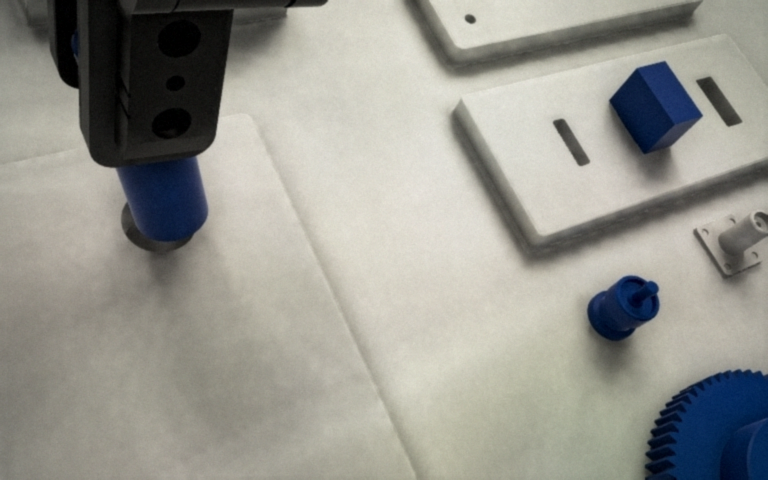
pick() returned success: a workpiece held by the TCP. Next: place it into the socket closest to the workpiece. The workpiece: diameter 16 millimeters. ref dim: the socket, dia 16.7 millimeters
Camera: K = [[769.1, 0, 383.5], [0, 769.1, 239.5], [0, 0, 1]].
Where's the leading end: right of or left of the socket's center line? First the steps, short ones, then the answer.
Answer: Leading end at (172, 214), socket at (159, 219)
Gap along the axis ≈ 7.3 mm
Pushed straight in, it lands at (170, 229)
Its miss has a component of 11.6 px right
Scale that way ≈ 4.52 px/mm
Offset = 11.6 / 4.52 = 2.6 mm
Answer: right
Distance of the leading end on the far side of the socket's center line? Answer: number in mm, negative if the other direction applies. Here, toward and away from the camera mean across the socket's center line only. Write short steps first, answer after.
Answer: Leading end at (172, 214), socket at (159, 219)
Gap along the axis ≈ 7.3 mm
Pushed straight in, it lands at (170, 229)
Its miss has a component of 9.3 px closer to the camera
Scale that way ≈ 3.84 px/mm
Offset = 9.3 / 3.84 = 2.4 mm
Answer: -2.4
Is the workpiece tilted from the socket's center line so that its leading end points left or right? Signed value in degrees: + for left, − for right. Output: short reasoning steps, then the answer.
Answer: Leading end at (172, 214)
10 mm back along its center line: (163, 184)
If it were straight, that would be at (173, 191)
The difference has a component of 10.8 px left
At about 4.92 px/mm, that's 10.8 / 4.92 = 2.2 mm
Its back end leans asin(2.2 / 10) = 13° that way, so its leading end points right
Answer: -13
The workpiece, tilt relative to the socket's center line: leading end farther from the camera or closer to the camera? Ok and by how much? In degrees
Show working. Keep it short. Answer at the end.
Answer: Leading end at (172, 214)
10 mm back along its center line: (163, 184)
If it were straight, that would be at (173, 191)
The difference has a component of 7.0 px farther from the camera
At about 4.09 px/mm, that's 7.0 / 4.09 = 1.7 mm
Its back end leans asin(1.7 / 10) = 10° that way, so its leading end points closer to the camera
Answer: 10° closer
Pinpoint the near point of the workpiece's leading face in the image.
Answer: (168, 243)
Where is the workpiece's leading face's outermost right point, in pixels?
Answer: (208, 211)
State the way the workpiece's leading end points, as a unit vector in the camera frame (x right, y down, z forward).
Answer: [-0.04, 0.60, 0.80]
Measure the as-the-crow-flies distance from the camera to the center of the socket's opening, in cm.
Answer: 18.5 cm
